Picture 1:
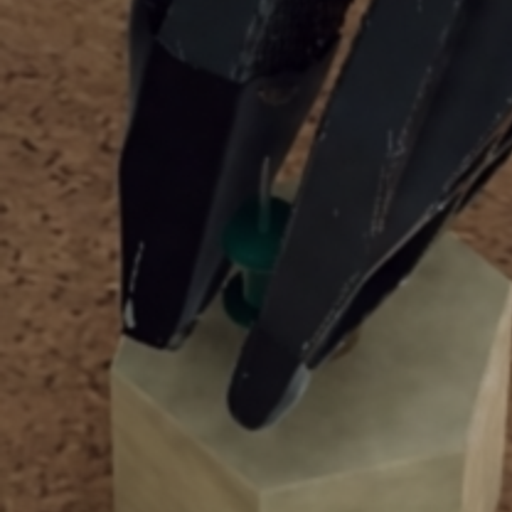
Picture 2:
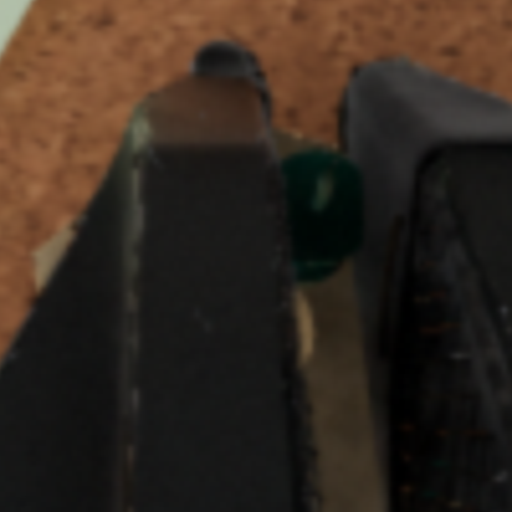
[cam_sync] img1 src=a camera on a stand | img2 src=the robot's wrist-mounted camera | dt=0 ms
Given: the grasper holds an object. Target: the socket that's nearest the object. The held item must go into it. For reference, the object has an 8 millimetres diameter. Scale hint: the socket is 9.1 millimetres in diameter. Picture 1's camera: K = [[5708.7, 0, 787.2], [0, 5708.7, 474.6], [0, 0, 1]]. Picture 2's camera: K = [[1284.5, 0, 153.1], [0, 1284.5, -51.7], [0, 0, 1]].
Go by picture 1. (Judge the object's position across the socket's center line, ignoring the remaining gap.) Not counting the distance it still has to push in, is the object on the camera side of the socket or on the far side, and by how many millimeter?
On the camera side, 3.8 mm.

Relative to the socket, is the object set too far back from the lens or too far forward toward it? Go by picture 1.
Too far forward toward the lens, 3.8 mm.

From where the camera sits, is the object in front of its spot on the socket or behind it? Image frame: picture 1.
in front

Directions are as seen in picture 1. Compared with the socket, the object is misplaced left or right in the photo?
Left

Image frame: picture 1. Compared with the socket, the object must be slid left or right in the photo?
Right

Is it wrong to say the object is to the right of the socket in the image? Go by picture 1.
Yes

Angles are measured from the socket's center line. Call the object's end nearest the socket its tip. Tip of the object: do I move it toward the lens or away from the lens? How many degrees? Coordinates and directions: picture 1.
Toward the lens, 1.6°

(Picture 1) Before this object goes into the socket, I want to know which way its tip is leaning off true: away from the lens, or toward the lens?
Away from the lens
